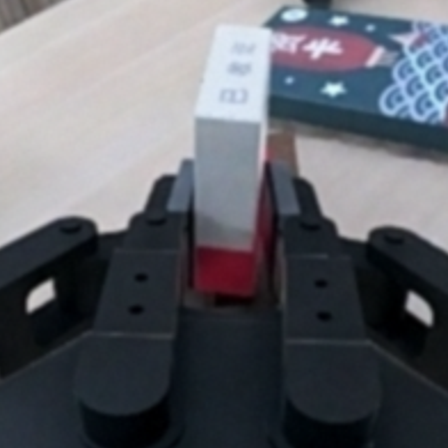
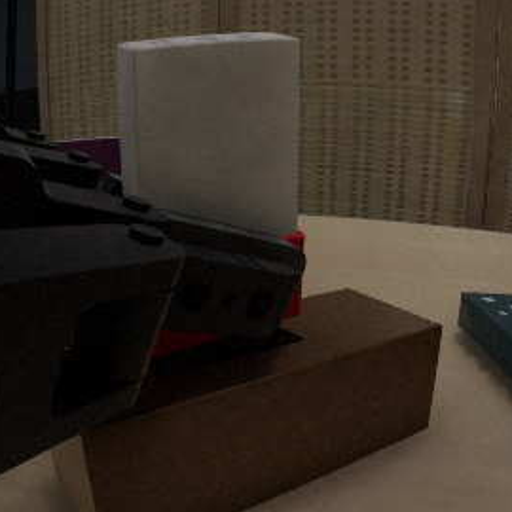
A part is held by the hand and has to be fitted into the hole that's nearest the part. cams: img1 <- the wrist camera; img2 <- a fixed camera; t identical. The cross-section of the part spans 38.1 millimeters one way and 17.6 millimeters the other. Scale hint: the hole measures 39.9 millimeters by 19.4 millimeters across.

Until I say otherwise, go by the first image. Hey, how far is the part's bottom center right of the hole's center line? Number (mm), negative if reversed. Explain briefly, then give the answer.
Bottom at [230, 238], hole at [237, 253]
Gap along the axis ≈ 6.9 mm
Pushed straight in, it lands at [234, 253]
Its miss has a component of 3.0 px left
Scale that way ≈ 3.19 px/mm
Offset = 3.0 / 3.19 = 0.9 mm
Answer: -0.9
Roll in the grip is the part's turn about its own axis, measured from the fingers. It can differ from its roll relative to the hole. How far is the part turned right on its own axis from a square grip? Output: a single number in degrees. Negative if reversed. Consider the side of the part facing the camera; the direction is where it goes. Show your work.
Across its bottom, its midline runs from [202, 235] to [259, 242]
Square in the fingers, that would run from [201, 237] to [259, 239]
So it's rolled about 6° left
Answer: -6
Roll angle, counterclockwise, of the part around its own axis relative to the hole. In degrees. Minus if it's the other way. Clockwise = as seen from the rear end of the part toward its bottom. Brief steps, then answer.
Across its bottom, its midline runs from [202, 235] to [259, 242]
Matched to the hole, that would run from [201, 238] to [259, 239]
So it's rolled about 7° clockwise
Answer: -7
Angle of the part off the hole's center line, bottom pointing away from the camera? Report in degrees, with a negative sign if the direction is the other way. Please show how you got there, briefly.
If it were straight, the part would be seen about 43° from end-on
It's seen about 34° from end-on
Its rear end leans 43 - 34 = 9° closer to the camera, so its bottom points farther from the camera
Answer: 9
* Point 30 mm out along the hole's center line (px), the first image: [219, 184]
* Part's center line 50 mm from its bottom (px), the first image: [235, 118]
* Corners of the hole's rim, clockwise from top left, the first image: [210, 212], [266, 205], [270, 303], [204, 308]
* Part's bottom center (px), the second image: [215, 316]
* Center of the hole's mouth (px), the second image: [217, 344]
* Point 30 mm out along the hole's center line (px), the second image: [214, 223]
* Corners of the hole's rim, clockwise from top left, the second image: [126, 350], [262, 317], [305, 339], [160, 380]
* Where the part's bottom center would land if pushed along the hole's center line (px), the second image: [216, 343]
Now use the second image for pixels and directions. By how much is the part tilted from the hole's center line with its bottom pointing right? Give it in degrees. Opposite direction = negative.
1
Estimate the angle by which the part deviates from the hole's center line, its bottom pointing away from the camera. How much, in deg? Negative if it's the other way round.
14
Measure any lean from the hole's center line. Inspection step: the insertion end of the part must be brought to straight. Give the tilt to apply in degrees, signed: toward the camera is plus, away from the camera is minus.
14°
